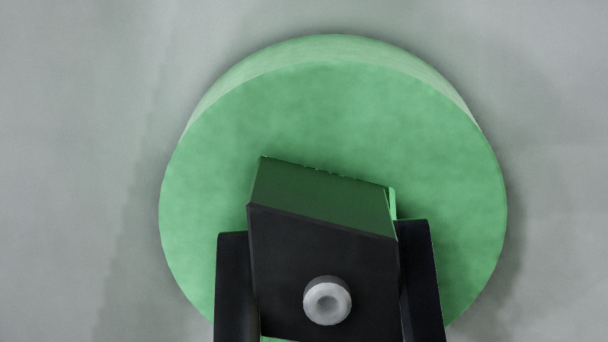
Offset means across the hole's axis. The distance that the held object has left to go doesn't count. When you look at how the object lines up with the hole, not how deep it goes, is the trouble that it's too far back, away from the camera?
No
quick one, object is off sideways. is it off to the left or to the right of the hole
to the left
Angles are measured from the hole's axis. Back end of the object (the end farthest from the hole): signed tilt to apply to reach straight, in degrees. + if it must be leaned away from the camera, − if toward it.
5.9°
